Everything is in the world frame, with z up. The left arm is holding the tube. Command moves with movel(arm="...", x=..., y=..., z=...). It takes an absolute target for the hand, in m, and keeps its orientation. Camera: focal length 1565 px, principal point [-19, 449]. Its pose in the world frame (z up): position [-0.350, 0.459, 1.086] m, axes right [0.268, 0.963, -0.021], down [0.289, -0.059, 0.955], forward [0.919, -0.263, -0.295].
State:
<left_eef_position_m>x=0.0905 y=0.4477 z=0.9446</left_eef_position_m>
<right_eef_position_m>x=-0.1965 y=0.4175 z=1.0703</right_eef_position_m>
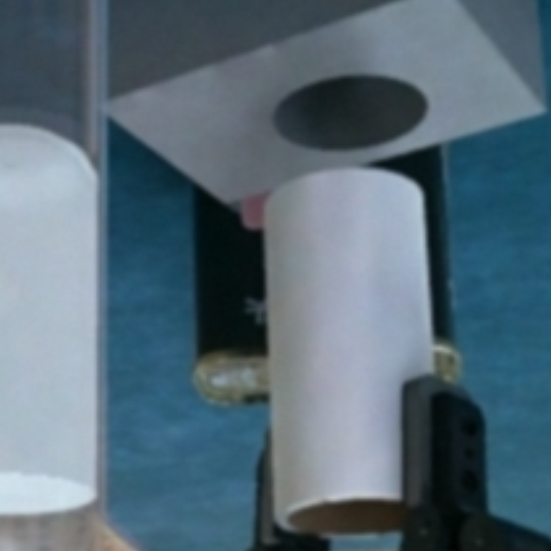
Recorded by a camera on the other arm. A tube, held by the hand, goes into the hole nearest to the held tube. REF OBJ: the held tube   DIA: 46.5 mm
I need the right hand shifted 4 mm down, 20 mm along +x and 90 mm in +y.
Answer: movel(arm="right", x=-0.1765, y=0.5075, z=1.0663)
